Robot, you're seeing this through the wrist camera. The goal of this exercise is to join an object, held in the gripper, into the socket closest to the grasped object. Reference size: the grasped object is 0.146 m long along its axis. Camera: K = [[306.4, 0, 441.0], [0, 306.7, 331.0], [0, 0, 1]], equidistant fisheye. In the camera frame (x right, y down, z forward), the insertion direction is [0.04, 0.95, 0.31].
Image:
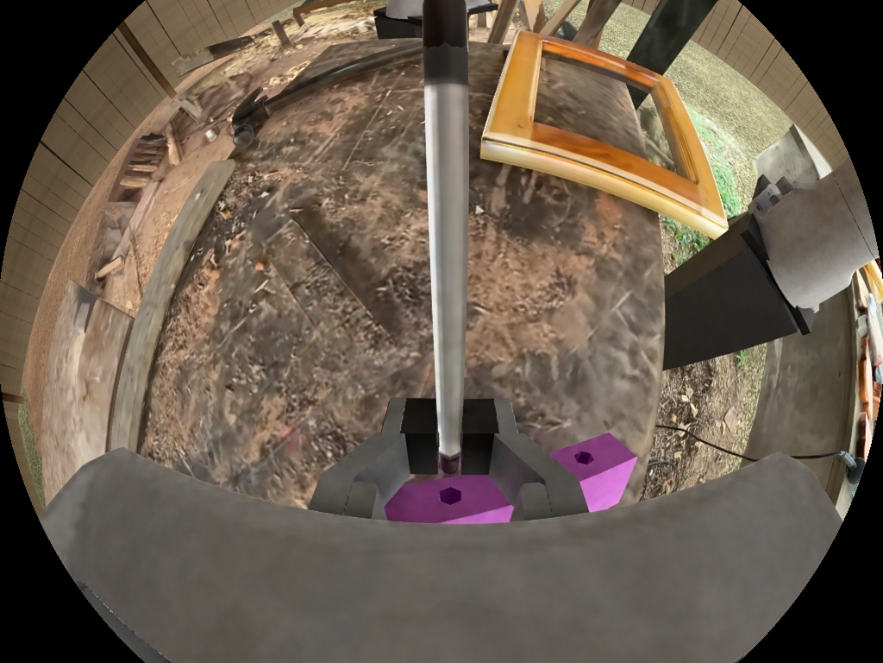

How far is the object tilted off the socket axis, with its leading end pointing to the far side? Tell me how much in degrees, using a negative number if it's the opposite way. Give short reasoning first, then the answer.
If it were straight, the object would be seen about 46° from end-on
It's seen about 29° from end-on
Its rear end leans 46 - 29 = 17° to the near side, so its leading end points to the far side
Answer: 17
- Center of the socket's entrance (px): (450,495)
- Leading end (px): (449,467)
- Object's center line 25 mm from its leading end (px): (450,429)
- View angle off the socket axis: 41°
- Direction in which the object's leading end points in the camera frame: [0.02, 0.81, 0.58]
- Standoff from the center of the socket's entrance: 16.1 mm
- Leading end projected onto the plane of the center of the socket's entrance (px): (450,495)
